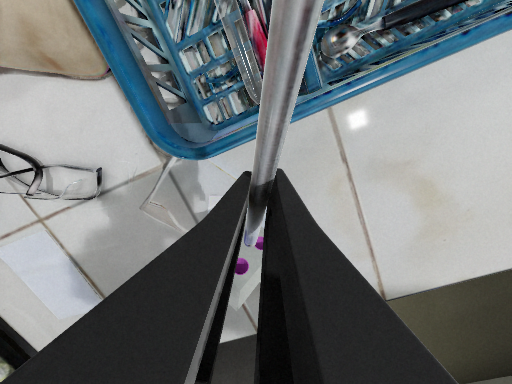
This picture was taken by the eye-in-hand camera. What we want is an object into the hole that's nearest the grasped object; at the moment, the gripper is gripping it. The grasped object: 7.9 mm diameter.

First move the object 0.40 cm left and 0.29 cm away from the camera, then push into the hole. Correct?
No. Swing the object's back end 12 degrees away from the camera, pivoting on its leading end. Then make that move, and guide it straight in.
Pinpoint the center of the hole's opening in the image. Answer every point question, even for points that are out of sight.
(240, 266)
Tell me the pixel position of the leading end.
(250, 241)
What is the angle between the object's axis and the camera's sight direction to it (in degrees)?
21
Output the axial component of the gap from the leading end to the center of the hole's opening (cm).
3.98
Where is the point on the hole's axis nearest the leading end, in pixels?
(244, 236)
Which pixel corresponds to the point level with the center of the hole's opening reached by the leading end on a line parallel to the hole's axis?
(244, 270)
